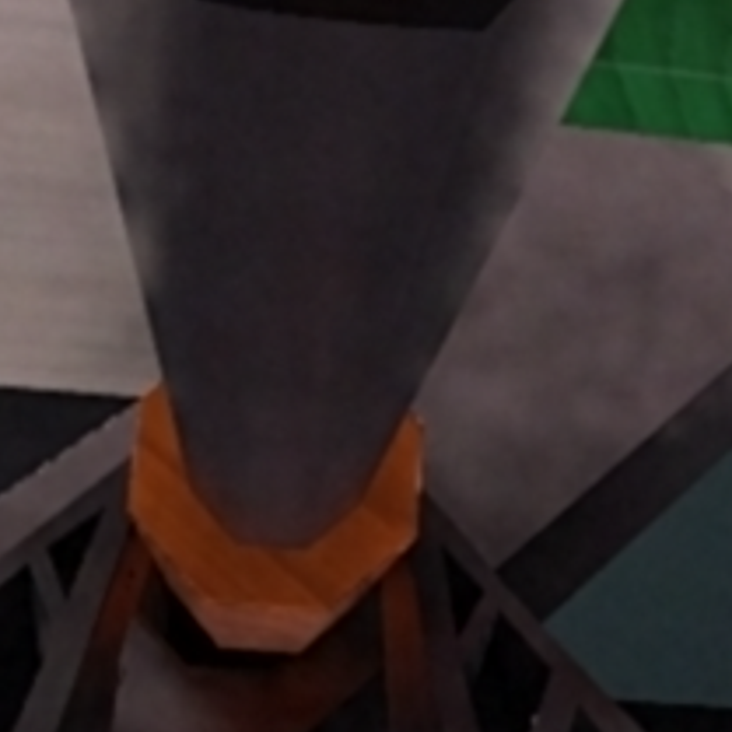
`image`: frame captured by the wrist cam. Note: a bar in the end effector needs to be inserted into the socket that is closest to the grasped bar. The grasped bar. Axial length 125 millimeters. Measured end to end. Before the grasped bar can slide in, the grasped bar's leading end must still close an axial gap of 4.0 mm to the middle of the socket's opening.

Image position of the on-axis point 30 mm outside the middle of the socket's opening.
(210, 399)

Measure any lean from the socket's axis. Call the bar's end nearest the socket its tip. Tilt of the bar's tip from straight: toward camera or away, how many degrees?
Away, 19°

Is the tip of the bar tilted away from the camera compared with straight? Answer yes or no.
yes

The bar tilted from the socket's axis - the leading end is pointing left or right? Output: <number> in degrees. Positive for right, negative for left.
-1

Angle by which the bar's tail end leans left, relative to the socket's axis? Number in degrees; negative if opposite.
-1

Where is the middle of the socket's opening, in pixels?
(237, 579)

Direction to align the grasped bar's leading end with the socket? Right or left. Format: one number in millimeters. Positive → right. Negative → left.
-3

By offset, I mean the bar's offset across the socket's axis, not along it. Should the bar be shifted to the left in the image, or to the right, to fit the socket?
It should be shifted to the left.

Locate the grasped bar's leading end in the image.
(267, 557)

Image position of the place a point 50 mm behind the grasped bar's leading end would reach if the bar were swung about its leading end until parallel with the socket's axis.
(227, 145)

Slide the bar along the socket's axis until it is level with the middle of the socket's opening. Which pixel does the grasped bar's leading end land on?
(269, 576)
